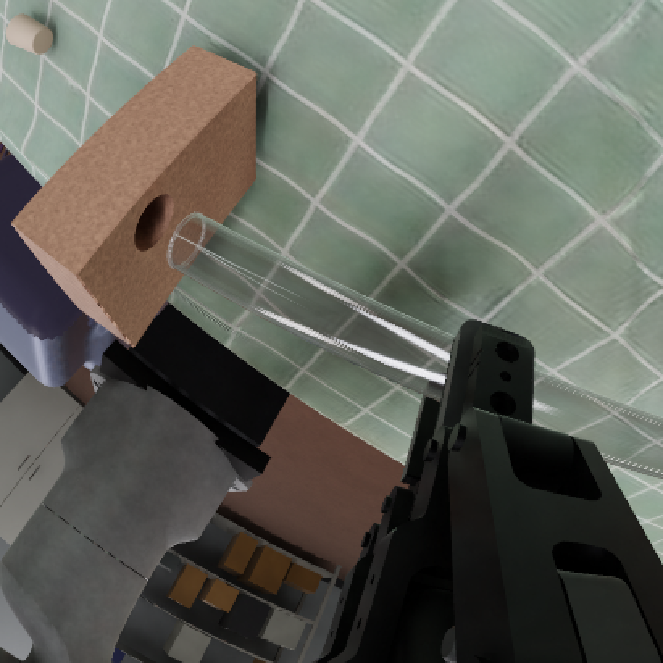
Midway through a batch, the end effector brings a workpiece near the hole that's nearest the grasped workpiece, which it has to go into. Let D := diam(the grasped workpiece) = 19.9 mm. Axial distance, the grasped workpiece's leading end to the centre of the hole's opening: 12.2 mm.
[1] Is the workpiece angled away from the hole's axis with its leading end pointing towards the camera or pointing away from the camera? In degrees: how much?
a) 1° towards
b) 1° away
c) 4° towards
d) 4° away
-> d

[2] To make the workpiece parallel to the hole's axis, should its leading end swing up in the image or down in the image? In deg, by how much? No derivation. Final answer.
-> Up, 1°

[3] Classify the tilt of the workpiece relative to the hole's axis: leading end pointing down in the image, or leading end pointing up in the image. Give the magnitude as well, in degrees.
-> Down, 1°

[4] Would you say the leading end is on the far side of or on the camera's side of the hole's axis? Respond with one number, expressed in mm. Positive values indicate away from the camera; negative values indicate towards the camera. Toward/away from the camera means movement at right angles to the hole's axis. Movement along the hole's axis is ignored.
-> +1.5
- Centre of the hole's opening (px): [154, 222]
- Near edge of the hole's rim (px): [141, 214]
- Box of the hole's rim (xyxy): [134, 194, 173, 251]
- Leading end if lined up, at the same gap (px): [183, 240]
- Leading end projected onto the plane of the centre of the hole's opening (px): [156, 222]
